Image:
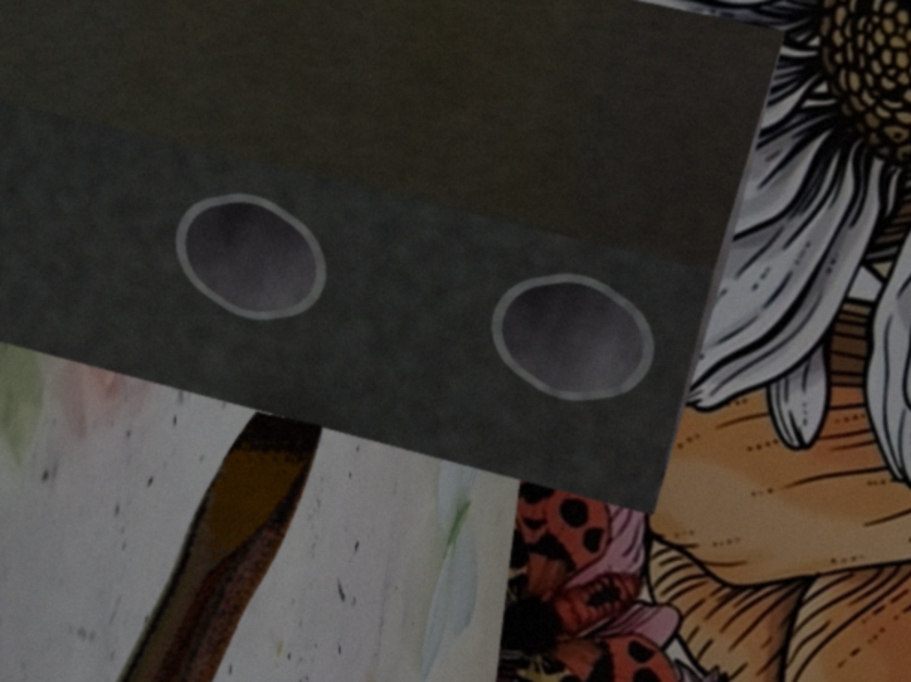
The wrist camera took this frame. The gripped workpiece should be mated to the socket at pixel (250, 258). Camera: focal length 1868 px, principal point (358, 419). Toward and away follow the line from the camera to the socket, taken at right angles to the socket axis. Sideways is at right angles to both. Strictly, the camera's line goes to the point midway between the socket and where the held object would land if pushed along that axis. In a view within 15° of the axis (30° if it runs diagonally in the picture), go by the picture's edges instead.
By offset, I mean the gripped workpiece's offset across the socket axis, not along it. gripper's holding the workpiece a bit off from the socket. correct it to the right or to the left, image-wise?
to the left
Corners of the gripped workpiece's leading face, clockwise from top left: (253, 408), (324, 424), (323, 437), (252, 421)
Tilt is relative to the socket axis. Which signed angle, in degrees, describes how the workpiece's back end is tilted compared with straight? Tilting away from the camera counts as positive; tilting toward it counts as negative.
-3.7°
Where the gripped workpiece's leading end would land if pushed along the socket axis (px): (356, 305)
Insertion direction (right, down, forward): [0.30, -0.56, 0.77]
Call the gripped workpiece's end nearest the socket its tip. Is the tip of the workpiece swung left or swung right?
It's swung left.
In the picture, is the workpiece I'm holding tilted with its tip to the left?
Yes
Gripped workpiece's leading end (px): (288, 423)
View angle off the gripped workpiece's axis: 37.2 deg
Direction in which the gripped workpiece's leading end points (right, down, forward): [0.23, -0.54, 0.81]
